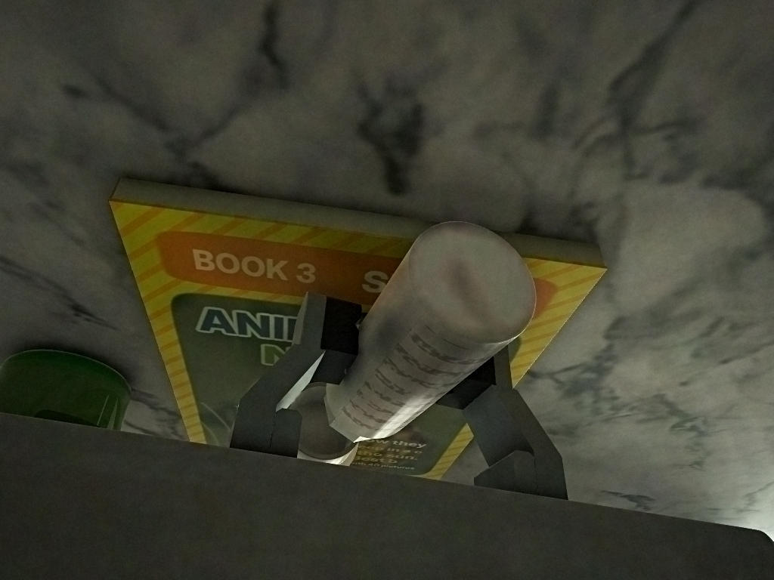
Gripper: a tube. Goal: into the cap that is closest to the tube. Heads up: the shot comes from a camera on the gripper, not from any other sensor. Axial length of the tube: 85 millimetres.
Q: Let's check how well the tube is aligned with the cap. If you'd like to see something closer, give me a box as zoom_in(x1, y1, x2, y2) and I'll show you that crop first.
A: zoom_in(230, 180, 580, 530)
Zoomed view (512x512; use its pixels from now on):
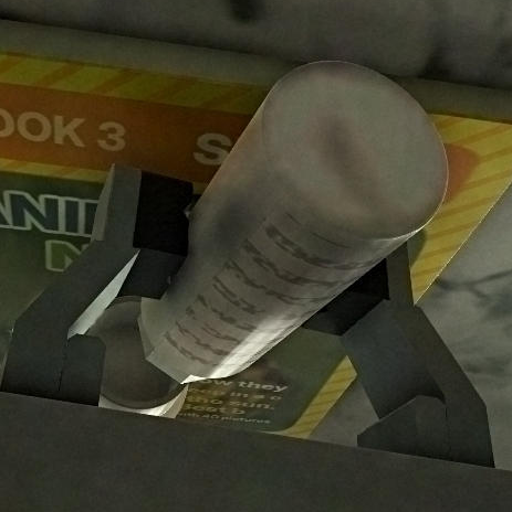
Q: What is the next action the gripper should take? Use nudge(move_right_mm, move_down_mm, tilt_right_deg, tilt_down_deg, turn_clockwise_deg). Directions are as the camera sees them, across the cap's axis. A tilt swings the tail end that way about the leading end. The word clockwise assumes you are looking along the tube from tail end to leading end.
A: nudge(-7.5, -1.6, 1, -7, 0)
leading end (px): [188, 331]
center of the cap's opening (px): [137, 349]
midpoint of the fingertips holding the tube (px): [251, 207]
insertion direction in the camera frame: [-0.34, 0.58, 0.74]
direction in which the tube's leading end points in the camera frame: [-0.32, 0.48, 0.81]
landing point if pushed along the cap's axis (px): [167, 360]
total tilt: 6.9°
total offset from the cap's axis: 7.7 mm
